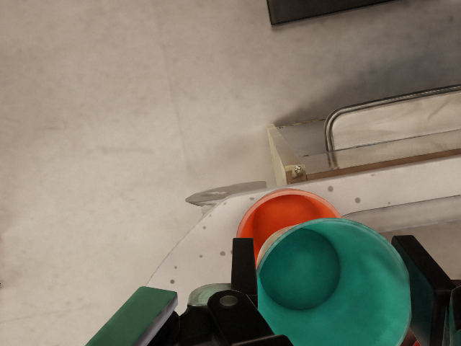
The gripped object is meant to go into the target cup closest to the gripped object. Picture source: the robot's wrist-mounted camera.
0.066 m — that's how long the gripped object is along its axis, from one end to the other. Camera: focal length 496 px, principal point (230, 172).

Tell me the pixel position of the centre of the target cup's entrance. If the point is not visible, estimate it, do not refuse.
(292, 246)

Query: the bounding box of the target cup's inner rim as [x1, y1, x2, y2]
[239, 194, 345, 295]

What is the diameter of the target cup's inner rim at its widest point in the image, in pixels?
106 px

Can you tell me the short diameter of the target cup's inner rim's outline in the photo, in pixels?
101 px

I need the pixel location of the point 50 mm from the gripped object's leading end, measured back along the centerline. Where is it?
(321, 288)

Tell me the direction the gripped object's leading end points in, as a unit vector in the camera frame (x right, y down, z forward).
[-0.02, 0.05, 1.00]

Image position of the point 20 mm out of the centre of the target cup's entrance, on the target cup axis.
(295, 258)

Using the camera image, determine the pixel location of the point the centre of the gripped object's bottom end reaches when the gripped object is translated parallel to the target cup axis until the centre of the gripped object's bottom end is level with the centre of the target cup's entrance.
(291, 240)

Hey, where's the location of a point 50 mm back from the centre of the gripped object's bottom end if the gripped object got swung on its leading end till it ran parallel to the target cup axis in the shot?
(311, 319)

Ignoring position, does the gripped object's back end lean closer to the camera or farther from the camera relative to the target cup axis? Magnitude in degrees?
closer, 11°

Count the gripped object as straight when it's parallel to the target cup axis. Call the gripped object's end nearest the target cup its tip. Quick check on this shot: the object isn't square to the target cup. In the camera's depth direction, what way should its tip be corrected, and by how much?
Toward the camera, 11°

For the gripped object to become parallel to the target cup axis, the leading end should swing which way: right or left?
right

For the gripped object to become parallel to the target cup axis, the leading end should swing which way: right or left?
right

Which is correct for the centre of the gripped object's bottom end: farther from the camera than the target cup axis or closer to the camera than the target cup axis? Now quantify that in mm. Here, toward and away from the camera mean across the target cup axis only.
closer, 3 mm

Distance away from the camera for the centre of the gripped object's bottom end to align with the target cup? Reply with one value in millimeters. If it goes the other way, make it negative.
3
